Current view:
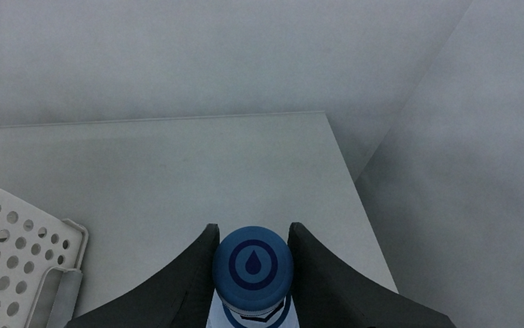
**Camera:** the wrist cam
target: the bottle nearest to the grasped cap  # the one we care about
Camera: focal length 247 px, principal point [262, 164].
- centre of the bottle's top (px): [257, 288]
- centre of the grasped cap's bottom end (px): [252, 272]
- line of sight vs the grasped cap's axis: 13.9°
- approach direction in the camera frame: [-0.05, 0.60, 0.80]

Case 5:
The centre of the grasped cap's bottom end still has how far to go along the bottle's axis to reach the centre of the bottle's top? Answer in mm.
Unclear when looking along the axis: about 7 to 20 mm. A look from the side would help.

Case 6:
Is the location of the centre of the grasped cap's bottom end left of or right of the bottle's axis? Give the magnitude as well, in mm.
left, 2.5 mm

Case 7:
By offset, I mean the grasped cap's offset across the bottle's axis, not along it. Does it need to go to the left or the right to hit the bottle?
right

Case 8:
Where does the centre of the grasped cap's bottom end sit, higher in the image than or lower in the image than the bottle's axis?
higher

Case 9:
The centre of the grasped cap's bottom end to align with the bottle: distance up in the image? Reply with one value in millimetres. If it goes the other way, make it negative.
-4.0
